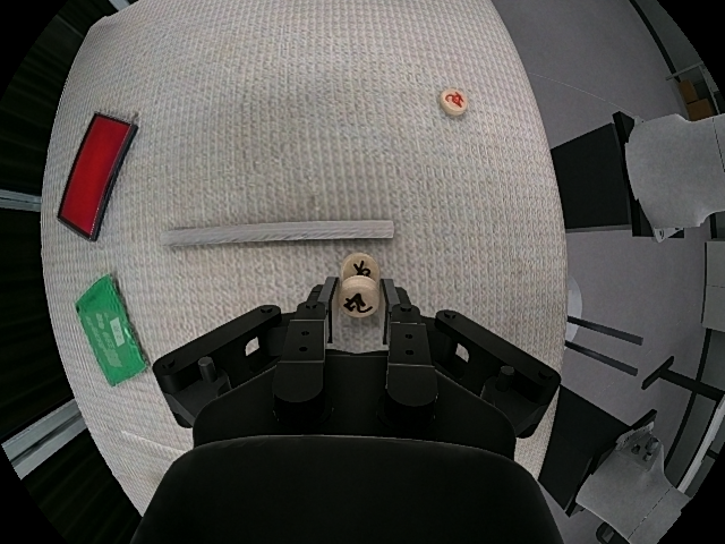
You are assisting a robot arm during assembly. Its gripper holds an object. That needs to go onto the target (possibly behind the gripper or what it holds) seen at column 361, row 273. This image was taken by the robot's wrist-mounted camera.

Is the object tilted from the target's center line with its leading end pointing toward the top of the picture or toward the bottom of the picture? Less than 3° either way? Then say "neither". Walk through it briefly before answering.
Leading end at [359, 291]
10 mm back along its center line: [359, 301]
If it were straight, that would be at [360, 293]
The difference has a component of 8.2 px toward the bottom of the picture
At about 1.75 px/mm, that's 8.2 / 1.75 = 4.7 mm
Its back end leans asin(4.7 / 10) = 28° that way, so its leading end points toward the top of the picture
Answer: up

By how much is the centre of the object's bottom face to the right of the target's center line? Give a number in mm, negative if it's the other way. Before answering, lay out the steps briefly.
Leading end at [359, 291], target at [361, 273]
Gap along the axis ≈ 9.1 mm
Pushed straight on, it lands at [358, 289]
Its miss has a component of 2.9 px left
Scale that way ≈ 1.59 px/mm
Offset = 2.9 / 1.59 = 1.8 mm
Answer: -1.8

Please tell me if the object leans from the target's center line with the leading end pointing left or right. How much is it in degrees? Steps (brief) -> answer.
Leading end at [359, 291]
10 mm back along its center line: [359, 301]
If it were straight, that would be at [360, 293]
The difference has a component of 1.4 px left
At about 1.77 px/mm, that's 1.4 / 1.77 = 0.8 mm
Its back end leans asin(0.8 / 10) = 5° that way, so its leading end points right
Answer: right, 5°

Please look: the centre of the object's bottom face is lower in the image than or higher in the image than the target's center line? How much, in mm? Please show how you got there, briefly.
Leading end at [359, 291], target at [361, 273]
Gap along the axis ≈ 9.1 mm
Pushed straight on, it lands at [358, 289]
Its miss has a component of 15.6 px toward the bottom of the picture
Scale that way ≈ 1.59 px/mm
Offset = 15.6 / 1.59 = 9.8 mm
Answer: lower, 9.8 mm
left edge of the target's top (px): [342, 273]
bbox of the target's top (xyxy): [342, 255, 379, 292]
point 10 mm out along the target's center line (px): [362, 274]
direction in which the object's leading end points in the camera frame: [0.00, -0.53, 0.85]
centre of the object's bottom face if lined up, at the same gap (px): [362, 274]
